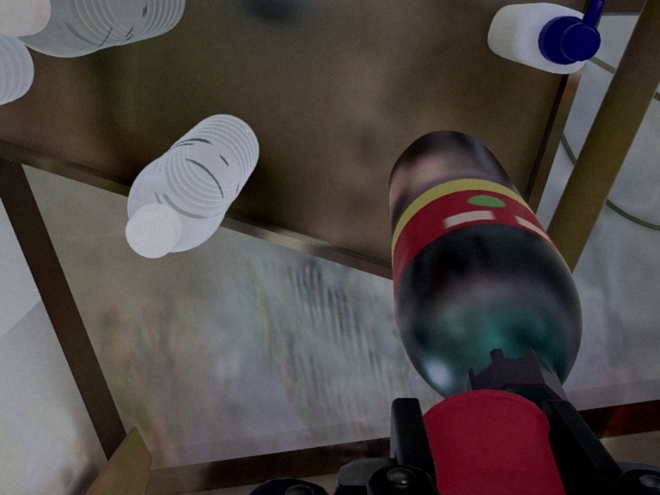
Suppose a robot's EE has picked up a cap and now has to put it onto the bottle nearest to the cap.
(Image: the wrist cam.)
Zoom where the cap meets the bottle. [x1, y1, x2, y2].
[270, 175, 590, 495]
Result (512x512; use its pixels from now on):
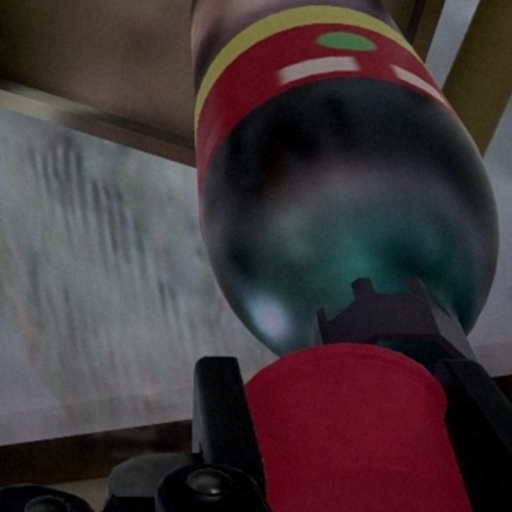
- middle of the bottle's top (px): [402, 397]
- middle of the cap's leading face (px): [337, 423]
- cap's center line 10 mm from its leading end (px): [348, 477]
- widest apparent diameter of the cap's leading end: 223 px
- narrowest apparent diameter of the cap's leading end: 155 px
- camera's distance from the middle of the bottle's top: 18.6 cm
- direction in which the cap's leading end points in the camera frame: [0.04, -0.51, 0.86]
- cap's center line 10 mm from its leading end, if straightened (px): [348, 469]
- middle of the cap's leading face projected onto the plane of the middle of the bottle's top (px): [324, 369]
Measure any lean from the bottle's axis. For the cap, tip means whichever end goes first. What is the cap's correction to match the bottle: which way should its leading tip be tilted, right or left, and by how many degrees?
Left, 2 degrees
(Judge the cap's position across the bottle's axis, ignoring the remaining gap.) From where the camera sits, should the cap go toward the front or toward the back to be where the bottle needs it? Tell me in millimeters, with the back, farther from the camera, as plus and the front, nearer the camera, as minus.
+9 mm
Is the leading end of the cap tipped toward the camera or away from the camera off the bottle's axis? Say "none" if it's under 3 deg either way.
toward
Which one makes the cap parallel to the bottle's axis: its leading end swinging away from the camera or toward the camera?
away
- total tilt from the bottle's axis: 9 deg
